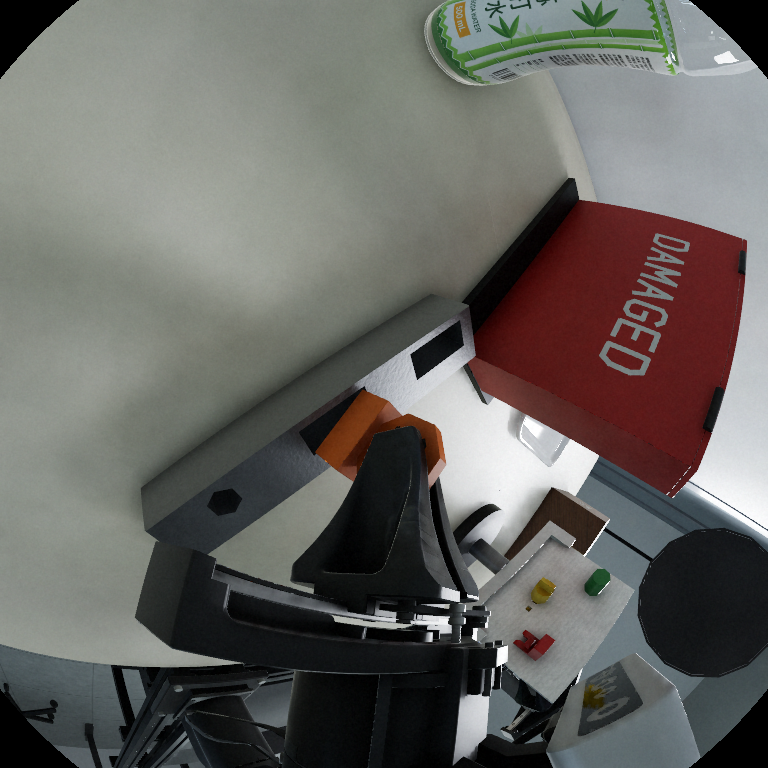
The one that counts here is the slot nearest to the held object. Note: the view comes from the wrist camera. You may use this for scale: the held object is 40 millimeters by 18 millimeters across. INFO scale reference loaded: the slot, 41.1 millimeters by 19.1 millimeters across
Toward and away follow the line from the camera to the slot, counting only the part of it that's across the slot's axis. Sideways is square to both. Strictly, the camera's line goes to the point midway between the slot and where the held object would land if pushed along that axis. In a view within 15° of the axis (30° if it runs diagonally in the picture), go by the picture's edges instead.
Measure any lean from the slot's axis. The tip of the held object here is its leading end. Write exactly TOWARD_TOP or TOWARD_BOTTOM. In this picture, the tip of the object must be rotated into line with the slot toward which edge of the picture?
TOWARD_TOP

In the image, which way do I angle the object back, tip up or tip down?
Tip up

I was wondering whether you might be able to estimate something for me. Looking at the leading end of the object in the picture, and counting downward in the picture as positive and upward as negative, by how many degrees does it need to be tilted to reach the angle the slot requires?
-7.5°

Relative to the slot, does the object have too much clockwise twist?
No.

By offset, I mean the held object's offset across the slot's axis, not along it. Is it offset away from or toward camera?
Away
